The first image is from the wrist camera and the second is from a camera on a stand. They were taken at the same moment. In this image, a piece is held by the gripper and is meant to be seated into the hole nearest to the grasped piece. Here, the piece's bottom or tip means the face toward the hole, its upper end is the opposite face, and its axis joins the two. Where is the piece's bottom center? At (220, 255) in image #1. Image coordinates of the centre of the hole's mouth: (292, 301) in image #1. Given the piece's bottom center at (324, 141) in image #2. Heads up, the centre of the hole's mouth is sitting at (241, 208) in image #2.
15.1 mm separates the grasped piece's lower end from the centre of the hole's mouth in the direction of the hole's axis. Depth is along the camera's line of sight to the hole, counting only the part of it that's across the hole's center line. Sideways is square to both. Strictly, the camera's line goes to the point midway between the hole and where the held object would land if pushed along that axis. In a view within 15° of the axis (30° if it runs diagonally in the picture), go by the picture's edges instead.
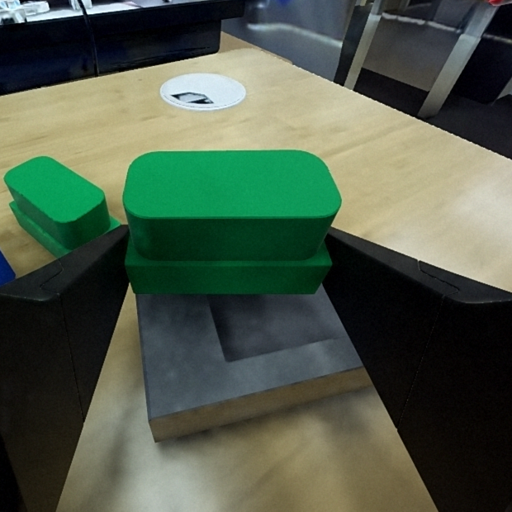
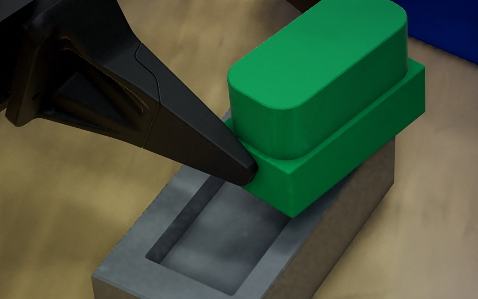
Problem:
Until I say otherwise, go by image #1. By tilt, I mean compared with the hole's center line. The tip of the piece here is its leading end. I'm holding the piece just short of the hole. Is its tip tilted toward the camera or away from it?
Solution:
Away from the camera.

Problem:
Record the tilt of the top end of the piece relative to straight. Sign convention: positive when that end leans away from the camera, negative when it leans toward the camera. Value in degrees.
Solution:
-4°

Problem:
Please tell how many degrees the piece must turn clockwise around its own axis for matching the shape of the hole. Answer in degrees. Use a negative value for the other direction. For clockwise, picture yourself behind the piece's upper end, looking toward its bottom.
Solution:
-13

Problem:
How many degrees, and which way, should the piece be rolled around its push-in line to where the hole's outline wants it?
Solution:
13° counterclockwise.

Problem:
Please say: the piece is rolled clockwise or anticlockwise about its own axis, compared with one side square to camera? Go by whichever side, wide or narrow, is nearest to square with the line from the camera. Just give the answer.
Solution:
anticlockwise

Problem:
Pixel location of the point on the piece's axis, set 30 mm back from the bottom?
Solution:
(226, 202)

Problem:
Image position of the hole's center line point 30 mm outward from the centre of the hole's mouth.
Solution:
(313, 253)

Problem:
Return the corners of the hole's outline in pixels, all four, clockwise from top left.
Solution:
(202, 280), (342, 254), (393, 324), (225, 362)

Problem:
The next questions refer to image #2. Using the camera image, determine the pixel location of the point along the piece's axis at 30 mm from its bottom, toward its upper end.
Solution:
(319, 68)

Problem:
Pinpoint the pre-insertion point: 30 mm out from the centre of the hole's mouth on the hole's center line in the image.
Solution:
(236, 142)

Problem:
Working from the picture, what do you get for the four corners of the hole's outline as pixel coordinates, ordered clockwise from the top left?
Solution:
(249, 127), (334, 161), (232, 296), (143, 257)

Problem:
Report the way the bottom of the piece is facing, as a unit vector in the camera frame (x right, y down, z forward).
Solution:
[0.08, 0.73, 0.68]

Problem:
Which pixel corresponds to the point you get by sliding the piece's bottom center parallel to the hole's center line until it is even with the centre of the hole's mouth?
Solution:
(324, 174)

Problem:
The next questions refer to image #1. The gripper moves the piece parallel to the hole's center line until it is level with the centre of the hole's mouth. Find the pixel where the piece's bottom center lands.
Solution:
(217, 277)

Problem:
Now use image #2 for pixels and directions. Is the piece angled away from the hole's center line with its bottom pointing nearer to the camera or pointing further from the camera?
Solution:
nearer

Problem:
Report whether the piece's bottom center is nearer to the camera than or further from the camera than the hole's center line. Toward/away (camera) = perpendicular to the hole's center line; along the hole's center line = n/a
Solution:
further
